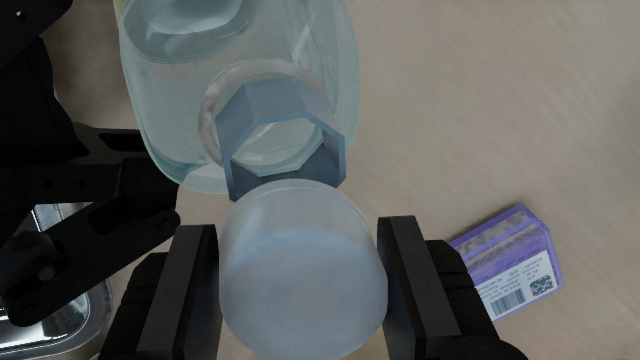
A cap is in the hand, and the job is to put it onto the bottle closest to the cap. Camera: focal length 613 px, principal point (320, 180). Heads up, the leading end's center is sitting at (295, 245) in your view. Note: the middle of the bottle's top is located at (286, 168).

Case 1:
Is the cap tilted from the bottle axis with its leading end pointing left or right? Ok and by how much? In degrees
right, 9°
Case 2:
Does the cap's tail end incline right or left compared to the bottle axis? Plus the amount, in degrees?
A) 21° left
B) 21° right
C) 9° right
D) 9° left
D
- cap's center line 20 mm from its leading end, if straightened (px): (316, 314)
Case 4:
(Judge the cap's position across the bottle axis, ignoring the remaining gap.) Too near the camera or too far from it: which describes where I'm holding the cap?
Too far from it.
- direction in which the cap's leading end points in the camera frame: [-0.05, -0.45, 0.89]
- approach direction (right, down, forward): [-0.23, -0.55, 0.80]
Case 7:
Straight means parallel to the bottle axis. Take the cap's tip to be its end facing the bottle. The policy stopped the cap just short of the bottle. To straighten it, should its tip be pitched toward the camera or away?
Its tip should be pitched toward the camera.
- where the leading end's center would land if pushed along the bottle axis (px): (287, 219)
